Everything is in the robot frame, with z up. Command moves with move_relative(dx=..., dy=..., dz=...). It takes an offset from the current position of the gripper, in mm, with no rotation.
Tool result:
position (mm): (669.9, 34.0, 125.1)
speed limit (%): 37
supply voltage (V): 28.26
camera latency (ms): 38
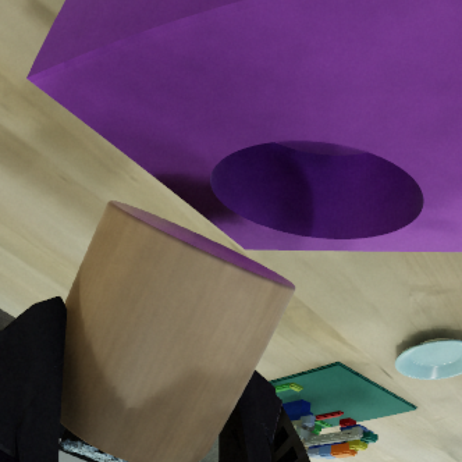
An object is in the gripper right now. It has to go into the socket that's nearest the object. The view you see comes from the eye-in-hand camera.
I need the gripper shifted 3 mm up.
move_relative(dx=0.0, dy=0.0, dz=3.0)
